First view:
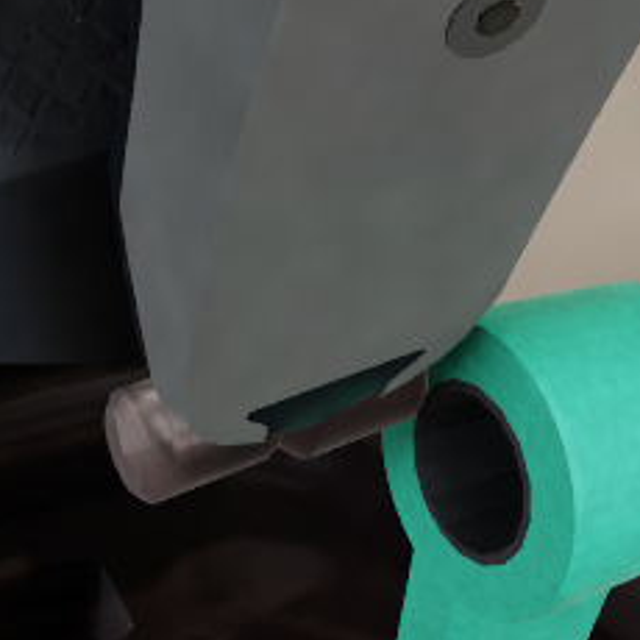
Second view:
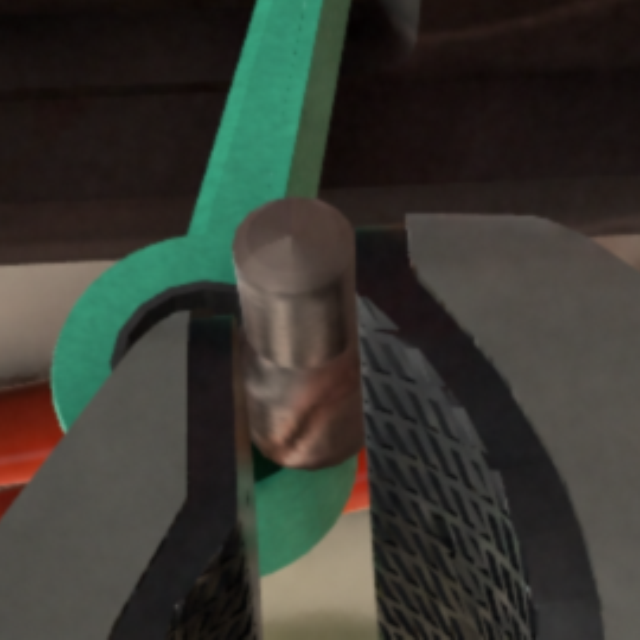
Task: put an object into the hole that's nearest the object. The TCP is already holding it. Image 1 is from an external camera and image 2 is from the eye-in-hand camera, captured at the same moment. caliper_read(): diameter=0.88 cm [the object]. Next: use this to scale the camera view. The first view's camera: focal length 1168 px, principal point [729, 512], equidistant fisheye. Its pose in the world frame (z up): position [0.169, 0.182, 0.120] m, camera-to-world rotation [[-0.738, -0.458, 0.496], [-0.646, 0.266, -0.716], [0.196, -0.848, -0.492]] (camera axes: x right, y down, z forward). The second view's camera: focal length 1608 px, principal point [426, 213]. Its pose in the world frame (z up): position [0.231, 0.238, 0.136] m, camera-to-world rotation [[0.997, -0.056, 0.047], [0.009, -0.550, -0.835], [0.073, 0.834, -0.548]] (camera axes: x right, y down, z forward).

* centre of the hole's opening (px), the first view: [468, 474]
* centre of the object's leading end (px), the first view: [398, 353]
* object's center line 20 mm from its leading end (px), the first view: [126, 450]
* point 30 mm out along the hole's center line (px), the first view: [33, 617]
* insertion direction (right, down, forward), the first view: [0.65, -0.27, 0.72]
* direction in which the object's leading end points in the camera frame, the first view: [0.66, -0.35, 0.67]
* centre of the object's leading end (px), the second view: [313, 420]
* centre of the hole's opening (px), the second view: [201, 358]
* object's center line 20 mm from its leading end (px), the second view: [292, 238]
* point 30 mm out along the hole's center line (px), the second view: [142, 95]
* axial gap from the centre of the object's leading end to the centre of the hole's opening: 0.8 mm
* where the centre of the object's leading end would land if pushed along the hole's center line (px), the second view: [313, 425]
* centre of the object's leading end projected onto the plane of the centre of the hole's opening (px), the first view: [408, 350]

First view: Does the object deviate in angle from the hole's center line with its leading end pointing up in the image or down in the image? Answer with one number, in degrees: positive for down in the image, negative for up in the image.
-5

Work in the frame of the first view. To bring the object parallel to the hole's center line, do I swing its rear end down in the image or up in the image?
up

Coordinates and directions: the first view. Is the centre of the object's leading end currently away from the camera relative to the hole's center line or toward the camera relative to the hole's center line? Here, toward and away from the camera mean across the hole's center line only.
away

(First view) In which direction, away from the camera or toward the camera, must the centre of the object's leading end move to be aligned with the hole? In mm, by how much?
toward, 3.3 mm

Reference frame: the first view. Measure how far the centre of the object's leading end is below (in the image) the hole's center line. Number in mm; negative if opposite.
-8.9

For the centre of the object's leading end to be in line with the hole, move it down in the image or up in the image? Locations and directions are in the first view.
down

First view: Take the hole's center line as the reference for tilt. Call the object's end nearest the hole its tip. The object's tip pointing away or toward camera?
toward

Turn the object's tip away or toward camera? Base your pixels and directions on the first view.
away

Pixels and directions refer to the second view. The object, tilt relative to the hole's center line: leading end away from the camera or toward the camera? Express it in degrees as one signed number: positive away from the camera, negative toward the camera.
-6

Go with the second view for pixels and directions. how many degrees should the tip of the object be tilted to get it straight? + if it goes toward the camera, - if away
-6°
